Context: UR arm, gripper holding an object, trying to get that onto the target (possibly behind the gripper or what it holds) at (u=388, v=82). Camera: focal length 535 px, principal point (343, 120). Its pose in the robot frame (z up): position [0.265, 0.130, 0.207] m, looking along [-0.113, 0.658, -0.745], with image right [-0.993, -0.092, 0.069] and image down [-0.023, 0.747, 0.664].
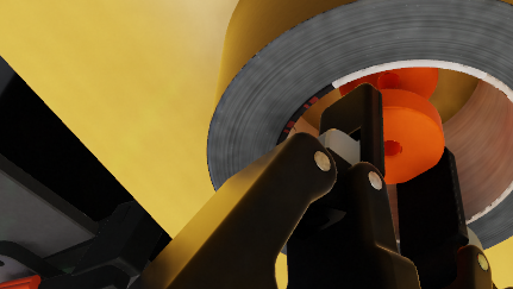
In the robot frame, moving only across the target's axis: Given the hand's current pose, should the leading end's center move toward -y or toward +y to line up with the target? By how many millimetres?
7.4 mm -y

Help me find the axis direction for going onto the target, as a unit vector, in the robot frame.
[0.00, 0.00, -1.00]

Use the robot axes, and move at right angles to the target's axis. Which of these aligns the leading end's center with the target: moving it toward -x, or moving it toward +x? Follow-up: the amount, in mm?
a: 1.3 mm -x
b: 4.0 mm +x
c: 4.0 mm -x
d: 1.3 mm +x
a

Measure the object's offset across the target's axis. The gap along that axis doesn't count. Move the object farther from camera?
No

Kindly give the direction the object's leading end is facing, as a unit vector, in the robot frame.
[-0.09, -0.02, -1.00]

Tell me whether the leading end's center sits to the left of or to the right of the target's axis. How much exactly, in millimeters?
3.4 mm left

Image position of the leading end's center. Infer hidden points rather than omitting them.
(388, 128)

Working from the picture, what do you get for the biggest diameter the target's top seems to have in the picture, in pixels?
101

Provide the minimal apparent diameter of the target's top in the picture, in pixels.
79

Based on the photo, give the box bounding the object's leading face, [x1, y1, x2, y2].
[335, 87, 441, 164]

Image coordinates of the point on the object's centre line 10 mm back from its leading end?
(389, 149)

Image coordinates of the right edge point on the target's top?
(439, 71)

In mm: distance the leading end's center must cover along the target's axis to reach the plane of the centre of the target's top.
16.4 mm

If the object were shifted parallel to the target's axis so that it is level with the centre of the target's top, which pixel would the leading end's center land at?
(382, 98)

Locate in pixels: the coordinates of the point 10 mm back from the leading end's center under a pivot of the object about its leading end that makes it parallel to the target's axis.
(392, 149)
